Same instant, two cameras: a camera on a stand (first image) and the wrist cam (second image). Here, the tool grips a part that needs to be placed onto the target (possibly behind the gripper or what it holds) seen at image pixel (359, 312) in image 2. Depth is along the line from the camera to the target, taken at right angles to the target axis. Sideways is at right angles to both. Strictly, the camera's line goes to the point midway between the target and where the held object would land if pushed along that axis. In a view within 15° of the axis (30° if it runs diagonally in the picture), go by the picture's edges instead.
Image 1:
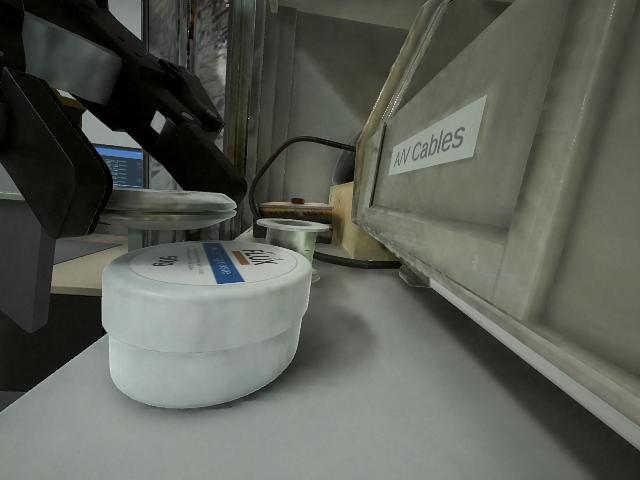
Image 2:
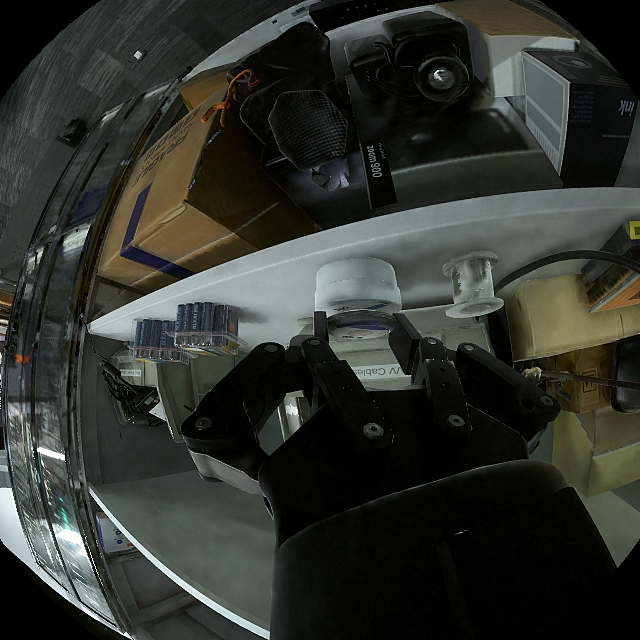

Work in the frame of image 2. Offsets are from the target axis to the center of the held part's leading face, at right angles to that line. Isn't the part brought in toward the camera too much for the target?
Yes

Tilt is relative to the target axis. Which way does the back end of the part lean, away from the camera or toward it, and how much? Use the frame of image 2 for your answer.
Toward the camera, 2 degrees.

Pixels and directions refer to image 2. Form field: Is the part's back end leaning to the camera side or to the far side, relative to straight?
The back end leans 2° to the camera side.

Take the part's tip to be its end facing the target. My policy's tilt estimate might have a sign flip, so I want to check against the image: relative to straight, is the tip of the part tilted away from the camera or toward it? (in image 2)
The tip is tilted away from the camera.
